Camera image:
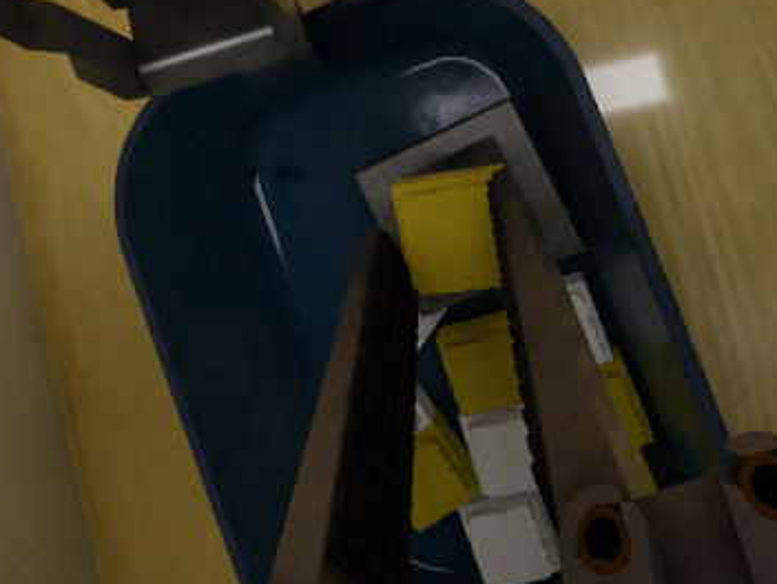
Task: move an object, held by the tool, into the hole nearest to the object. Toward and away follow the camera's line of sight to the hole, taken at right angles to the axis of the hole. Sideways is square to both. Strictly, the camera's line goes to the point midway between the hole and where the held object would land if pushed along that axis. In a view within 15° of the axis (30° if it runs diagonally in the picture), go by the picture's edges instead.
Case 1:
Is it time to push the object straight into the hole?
No. Twist the object 16 deg counterclockwise, as seen from its back end. Then slide it straight in.

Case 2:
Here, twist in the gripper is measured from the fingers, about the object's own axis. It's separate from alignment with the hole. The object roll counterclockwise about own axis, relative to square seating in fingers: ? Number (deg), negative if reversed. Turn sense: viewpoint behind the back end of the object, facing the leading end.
-17

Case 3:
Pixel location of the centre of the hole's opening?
(469, 202)

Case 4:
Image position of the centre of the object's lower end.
(459, 223)

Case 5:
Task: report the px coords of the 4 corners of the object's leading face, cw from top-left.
(399, 178), (503, 163), (522, 271), (417, 282)

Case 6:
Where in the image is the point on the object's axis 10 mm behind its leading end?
(454, 235)

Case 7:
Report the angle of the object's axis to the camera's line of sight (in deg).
19 deg

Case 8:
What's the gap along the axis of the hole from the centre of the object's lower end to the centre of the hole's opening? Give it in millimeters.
Can't tell exactly at this size: probably 19 to 39 mm. A closer look would help.

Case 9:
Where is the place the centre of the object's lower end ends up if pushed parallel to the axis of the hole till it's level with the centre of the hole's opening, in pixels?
(470, 198)

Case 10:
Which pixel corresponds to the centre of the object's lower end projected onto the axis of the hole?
(458, 229)
